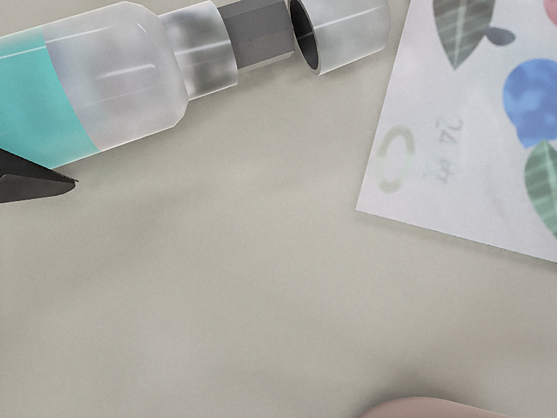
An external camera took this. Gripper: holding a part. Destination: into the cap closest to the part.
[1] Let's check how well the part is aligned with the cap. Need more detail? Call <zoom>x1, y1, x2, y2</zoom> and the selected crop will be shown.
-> <zoom>40, 0, 360, 320</zoom>
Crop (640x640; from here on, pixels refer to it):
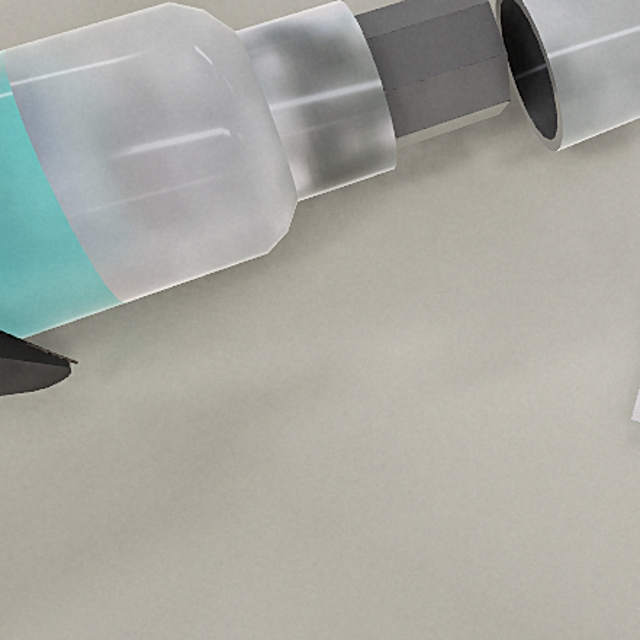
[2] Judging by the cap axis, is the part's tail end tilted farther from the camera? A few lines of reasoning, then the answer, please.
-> If it were straight, the part would be seen about 78° from end-on
It's seen about 72° from end-on
Its tail end leans 78 - 72 = 6° closer to the camera, so its leading end points farther from the camera
Answer: No
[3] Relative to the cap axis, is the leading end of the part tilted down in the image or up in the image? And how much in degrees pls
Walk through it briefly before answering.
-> Leading end at [484, 50]
50 mm back along its center line: [173, 149]
If it were straight, that would be at [184, 169]
The difference has a component of 21.2 px up in the image
At about 7.22 px/mm, that's 21.2 / 7.22 = 2.9 mm
Its tail end leans asin(2.9 / 50) = 3° that way, so its leading end points down in the image
Answer: Down, 3°
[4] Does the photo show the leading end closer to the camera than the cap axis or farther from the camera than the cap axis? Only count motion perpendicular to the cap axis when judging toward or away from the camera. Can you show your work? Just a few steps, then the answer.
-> Leading end at [484, 50], cap at [528, 70]
Gap along the axis ≈ 3.7 mm
Pushed straight in, it lands at [506, 41]
Its miss has a component of 12.1 px farther from the camera
Scale that way ≈ 1.6 px/mm
Offset = 12.1 / 1.6 = 7.6 mm
Answer: Farther
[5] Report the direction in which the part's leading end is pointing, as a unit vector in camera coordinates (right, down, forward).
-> [0.91, -0.37, 0.17]
